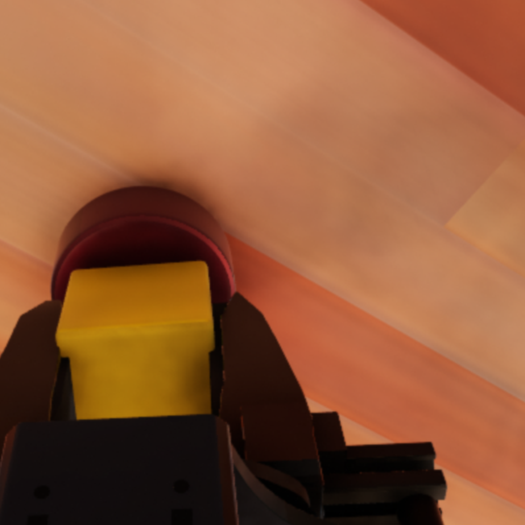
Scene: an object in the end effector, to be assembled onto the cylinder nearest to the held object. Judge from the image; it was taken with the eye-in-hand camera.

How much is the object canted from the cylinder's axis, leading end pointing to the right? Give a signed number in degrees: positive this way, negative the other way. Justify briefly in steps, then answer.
Leading end at [144, 322]
20 mm back along its center line: [141, 368]
If it were straight, that would be at [143, 379]
The difference has a component of 2.0 px to the left
At about 4.92 px/mm, that's 2.0 / 4.92 = 0.4 mm
Its rear end leans asin(0.4 / 20) = 1° that way, so its leading end points to the right
So: 1
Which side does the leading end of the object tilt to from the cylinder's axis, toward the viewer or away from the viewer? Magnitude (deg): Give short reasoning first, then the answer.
If it were straight, the object would be seen about 35° from end-on
It's seen about 28° from end-on
Its rear end leans 35 - 28 = 7° toward the viewer, so its leading end points away from the viewer
So: Away, 7 degrees
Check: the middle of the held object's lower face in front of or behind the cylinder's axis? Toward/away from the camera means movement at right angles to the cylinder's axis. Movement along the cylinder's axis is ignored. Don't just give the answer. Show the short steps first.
Leading end at [144, 322], cylinder at [143, 299]
Gap along the axis ≈ 4.7 mm
Pushed straight on, it lands at [144, 310]
Its miss has a component of 11.1 px away from the viewer
Scale that way ≈ 3.63 px/mm
Offset = 11.1 / 3.63 = 3.1 mm
So: Behind
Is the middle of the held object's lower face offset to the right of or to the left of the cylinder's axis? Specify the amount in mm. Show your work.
Leading end at [144, 322], cylinder at [143, 299]
Gap along the axis ≈ 4.7 mm
Pushed straight on, it lands at [144, 310]
Its miss has a component of 1.7 px to the right
Scale that way ≈ 4.4 px/mm
Offset = 1.7 / 4.4 = 0.4 mm
So: Right, 0.4 mm
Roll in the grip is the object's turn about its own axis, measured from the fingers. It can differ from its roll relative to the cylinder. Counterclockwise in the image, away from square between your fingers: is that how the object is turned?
Yes
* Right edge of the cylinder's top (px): [234, 300]
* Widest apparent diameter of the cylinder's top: 182 px
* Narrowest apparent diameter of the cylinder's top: 151 px
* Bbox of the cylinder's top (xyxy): [51, 219, 233, 371]
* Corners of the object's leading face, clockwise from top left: [70, 268], [206, 258], [214, 373], [86, 382]
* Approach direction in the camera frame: [-0.01, -0.53, 0.85]
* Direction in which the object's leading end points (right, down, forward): [0.01, -0.41, 0.91]
